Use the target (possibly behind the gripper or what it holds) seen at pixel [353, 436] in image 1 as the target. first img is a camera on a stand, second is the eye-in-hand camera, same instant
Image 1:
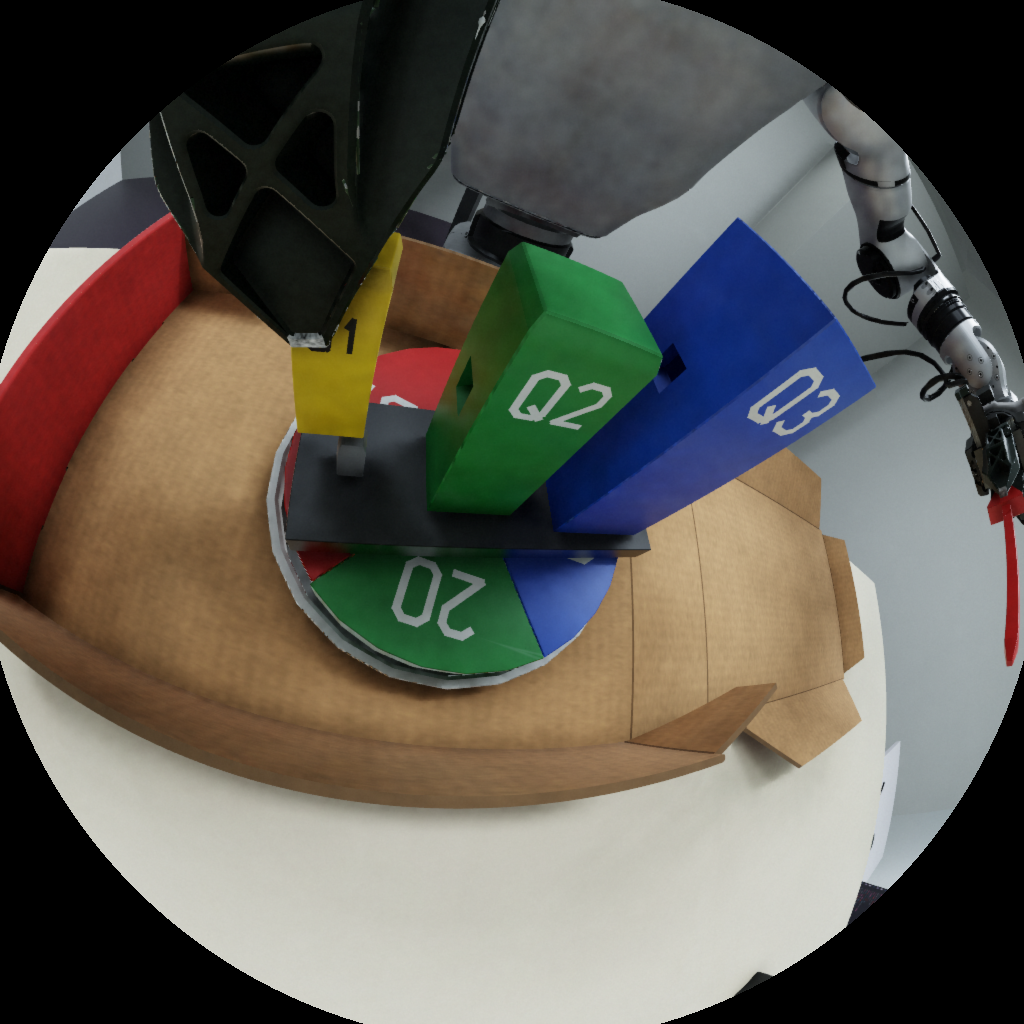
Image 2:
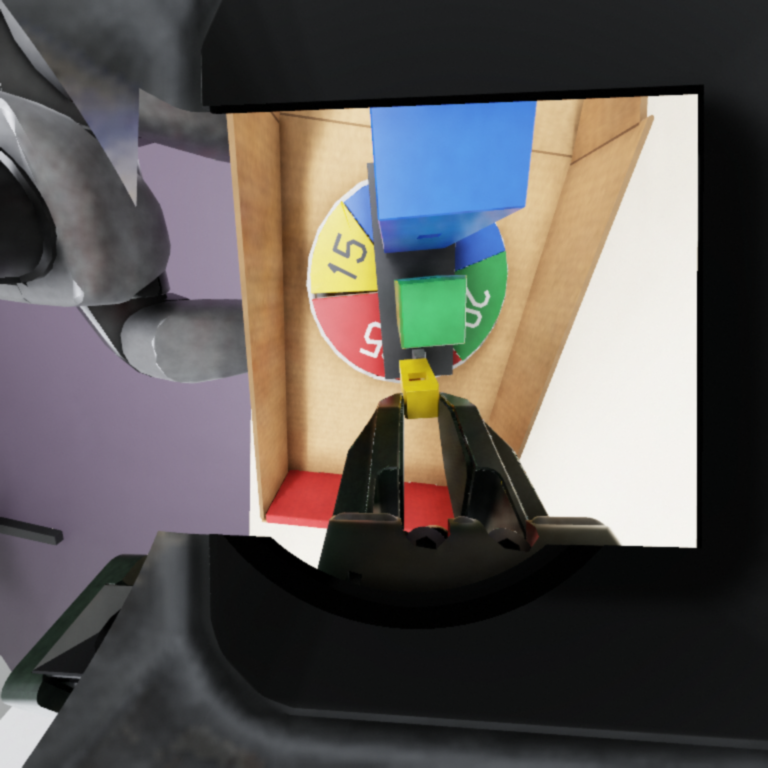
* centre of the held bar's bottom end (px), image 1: (334, 408)
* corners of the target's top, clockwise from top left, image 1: (341, 424), (367, 426), (364, 448), (338, 446)
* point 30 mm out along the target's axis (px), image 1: (366, 327)
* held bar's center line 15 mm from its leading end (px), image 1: (338, 358)
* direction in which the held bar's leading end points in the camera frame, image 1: [-0.41, 0.38, 0.83]
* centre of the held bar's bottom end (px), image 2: (413, 371)
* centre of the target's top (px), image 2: (420, 360)
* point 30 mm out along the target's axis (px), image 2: (428, 382)
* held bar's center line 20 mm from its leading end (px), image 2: (417, 386)
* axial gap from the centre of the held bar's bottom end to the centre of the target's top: 0.0034 m
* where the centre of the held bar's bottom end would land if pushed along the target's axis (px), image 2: (412, 369)
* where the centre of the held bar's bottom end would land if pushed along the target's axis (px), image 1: (334, 418)

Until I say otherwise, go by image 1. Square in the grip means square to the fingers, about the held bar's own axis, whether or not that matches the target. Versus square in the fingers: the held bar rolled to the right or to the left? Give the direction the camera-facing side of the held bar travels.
right

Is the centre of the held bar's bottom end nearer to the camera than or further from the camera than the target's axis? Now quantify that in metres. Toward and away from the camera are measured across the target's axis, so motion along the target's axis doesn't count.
0.0047 m further

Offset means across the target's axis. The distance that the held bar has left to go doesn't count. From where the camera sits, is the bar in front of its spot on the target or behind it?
behind

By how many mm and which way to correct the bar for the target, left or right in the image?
4.3 mm right

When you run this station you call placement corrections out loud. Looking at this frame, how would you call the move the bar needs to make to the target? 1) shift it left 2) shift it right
2

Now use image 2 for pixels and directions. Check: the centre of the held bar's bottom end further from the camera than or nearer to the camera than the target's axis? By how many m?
0.0035 m further

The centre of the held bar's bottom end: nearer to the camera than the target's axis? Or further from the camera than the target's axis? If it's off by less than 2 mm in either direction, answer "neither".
further
